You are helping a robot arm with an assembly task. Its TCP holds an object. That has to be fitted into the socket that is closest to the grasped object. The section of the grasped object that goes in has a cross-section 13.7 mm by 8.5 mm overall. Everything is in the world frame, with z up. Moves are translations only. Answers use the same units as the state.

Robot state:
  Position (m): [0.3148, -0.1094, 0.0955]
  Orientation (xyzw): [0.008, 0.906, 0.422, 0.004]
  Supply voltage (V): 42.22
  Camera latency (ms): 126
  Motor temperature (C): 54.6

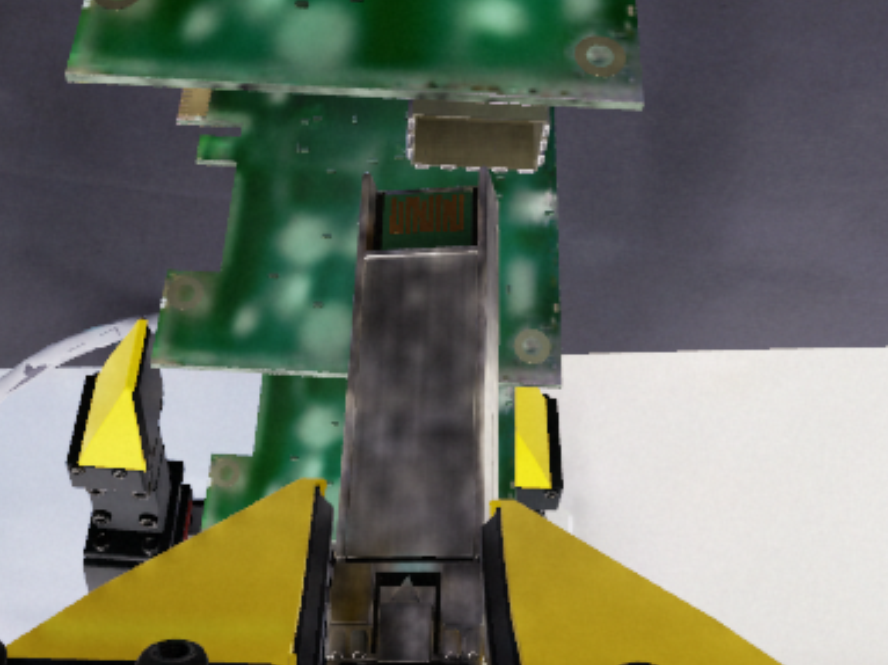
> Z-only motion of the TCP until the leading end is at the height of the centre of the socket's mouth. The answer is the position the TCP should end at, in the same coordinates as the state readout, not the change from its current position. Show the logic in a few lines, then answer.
Now at [0.3148, -0.1094, 0.0955]
Move by [0.0000, 0.0000, -0.0063]
x: 0.3148 + 0.0000 = 0.3148
y: -0.1094 + 0.0000 = -0.1094
z: 0.0955 - 0.0063 = 0.0892
Final answer: [0.3148, -0.1094, 0.0892]
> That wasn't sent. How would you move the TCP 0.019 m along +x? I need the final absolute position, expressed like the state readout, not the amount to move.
[0.3338, -0.1094, 0.0955]
